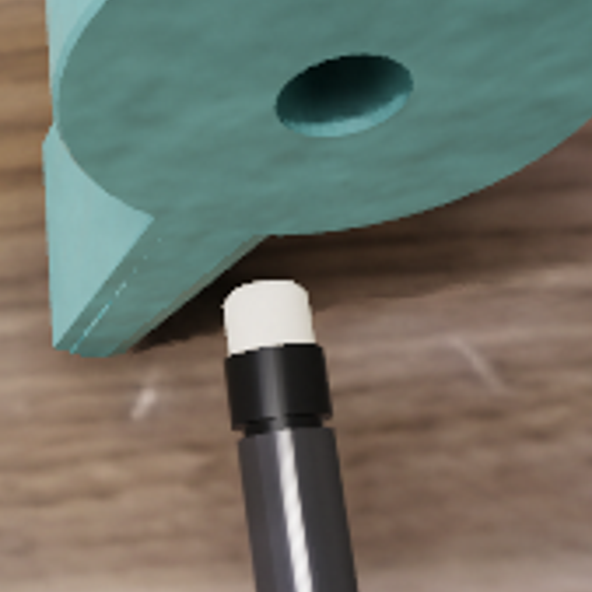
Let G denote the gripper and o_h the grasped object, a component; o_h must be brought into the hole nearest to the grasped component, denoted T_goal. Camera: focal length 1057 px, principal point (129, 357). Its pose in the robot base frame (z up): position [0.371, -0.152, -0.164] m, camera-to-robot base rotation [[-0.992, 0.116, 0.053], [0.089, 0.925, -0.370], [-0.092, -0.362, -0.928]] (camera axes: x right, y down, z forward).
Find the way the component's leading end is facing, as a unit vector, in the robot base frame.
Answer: [0.00, -0.99, 0.16]
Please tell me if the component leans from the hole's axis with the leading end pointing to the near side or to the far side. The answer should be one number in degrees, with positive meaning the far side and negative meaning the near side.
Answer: -9
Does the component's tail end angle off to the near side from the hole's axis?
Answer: no
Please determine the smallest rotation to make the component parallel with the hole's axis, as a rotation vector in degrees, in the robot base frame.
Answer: [9, 0, -1]
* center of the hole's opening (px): (343, 97)
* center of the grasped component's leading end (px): (263, 290)
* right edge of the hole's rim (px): (413, 84)
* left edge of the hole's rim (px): (274, 111)
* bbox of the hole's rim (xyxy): [275, 54, 413, 136]
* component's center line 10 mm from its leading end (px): (282, 423)
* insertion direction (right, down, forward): [-0.07, -0.93, 0.37]
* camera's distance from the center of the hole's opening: 8.8 cm
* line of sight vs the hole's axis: 56°
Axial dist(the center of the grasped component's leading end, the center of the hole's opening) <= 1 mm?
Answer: no
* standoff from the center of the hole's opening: 0.0158 m
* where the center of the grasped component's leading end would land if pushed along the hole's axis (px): (239, 110)
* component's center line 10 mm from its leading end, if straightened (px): (280, 418)
